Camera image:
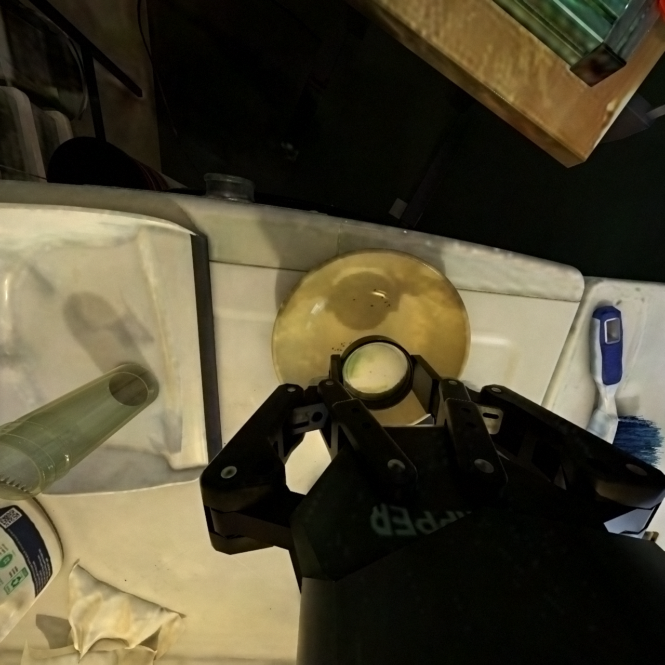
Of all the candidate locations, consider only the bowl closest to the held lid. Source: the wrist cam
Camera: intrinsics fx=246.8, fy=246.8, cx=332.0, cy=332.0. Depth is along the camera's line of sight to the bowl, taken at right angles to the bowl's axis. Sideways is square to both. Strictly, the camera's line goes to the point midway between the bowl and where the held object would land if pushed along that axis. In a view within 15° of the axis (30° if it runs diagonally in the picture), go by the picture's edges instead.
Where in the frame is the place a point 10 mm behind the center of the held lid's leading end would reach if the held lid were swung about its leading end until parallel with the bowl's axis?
[376, 375]
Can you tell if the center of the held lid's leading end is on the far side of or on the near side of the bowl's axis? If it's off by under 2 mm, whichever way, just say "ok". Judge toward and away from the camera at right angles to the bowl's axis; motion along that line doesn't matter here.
Far side
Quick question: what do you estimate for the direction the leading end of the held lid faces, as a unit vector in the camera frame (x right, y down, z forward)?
[-0.03, -0.27, 0.96]
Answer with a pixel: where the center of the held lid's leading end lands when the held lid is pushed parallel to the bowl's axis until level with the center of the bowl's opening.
[371, 363]
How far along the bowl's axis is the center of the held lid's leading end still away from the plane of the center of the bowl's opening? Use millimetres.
10.1 mm
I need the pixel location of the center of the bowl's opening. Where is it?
[370, 352]
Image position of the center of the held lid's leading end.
[373, 369]
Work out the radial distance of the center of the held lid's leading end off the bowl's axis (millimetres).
8.8 mm
